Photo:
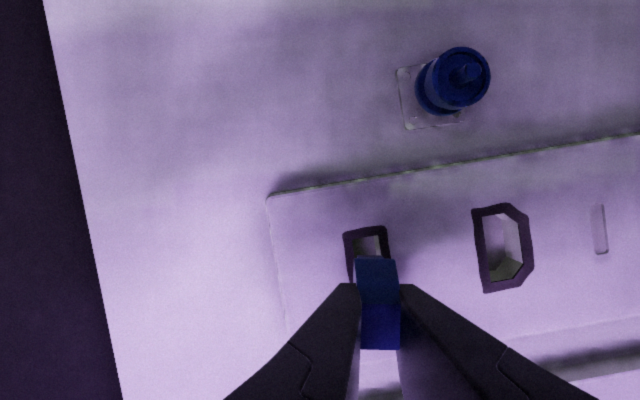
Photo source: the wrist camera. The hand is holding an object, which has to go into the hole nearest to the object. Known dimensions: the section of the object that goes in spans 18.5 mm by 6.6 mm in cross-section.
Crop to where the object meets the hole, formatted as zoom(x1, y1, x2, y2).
zoom(300, 220, 450, 370)
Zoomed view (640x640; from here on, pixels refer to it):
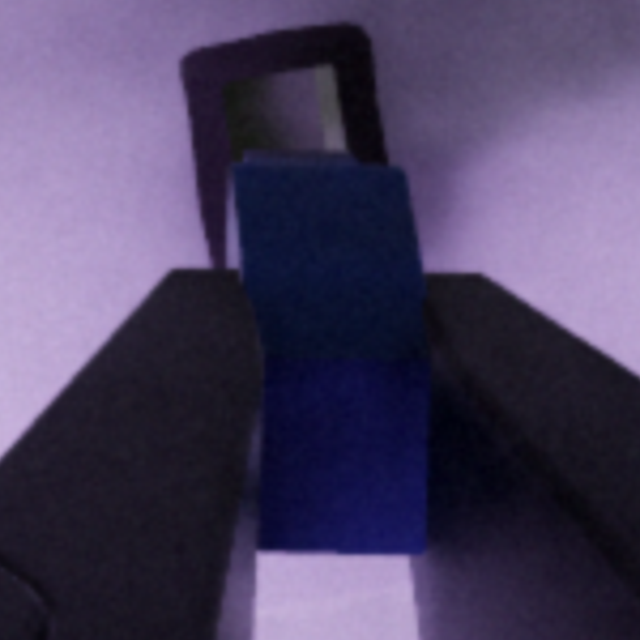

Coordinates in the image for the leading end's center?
(294, 300)

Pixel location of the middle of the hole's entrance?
(301, 222)

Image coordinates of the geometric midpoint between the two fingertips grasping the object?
(298, 365)

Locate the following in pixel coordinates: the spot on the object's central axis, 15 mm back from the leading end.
(319, 381)

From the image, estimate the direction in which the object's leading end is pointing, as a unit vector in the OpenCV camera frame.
[0.01, -0.10, 0.99]

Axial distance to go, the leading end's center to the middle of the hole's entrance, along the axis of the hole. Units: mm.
Can't tell exactly from nearly end-on: roughly 0 to 9 mm. A side view would help.

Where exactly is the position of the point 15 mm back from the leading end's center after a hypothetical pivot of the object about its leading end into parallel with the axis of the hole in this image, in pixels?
(335, 371)

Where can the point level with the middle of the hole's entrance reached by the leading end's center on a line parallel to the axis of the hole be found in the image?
(282, 278)

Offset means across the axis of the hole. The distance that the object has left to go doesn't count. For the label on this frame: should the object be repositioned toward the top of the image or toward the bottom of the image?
Top

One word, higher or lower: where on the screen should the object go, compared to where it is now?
higher

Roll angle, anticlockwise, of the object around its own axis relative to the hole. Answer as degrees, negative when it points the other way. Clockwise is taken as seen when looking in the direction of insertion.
-10

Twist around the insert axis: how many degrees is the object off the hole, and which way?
10°, clockwise

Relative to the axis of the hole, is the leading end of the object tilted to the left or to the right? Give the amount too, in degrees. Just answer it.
3 degrees right

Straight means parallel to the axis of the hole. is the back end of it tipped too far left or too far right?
left

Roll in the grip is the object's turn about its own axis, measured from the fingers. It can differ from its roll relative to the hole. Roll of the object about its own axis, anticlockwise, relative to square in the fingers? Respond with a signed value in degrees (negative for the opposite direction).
0

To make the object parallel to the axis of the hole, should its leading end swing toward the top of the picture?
No
